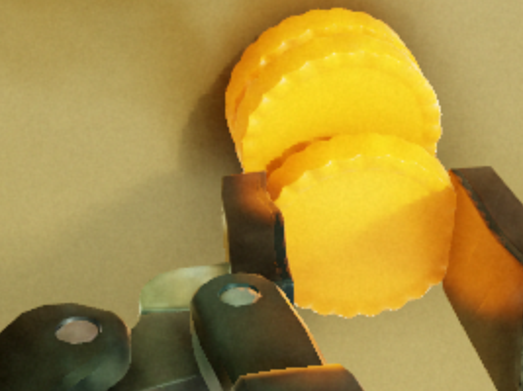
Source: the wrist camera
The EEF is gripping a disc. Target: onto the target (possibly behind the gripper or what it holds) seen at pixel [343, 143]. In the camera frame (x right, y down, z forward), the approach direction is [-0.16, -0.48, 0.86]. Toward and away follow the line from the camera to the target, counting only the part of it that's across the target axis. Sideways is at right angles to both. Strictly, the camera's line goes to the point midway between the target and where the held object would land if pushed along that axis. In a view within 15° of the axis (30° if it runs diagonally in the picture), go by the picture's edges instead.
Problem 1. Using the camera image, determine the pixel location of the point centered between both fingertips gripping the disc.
[355, 228]

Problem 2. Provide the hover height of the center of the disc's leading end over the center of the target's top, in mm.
2.7 mm

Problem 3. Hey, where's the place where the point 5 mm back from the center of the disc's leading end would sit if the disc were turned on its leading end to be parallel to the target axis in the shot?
[363, 233]

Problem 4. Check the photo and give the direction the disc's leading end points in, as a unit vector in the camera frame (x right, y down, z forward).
[-0.03, -0.51, 0.86]

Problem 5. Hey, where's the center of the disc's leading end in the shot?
[353, 214]

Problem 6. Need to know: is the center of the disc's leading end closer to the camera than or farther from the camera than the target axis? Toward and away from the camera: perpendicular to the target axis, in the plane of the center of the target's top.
Farther

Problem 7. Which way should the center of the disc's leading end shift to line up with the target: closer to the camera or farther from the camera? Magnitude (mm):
Closer, 11.4 mm

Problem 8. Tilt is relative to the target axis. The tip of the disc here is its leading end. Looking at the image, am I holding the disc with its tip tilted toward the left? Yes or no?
No

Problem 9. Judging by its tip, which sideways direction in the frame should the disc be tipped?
Left
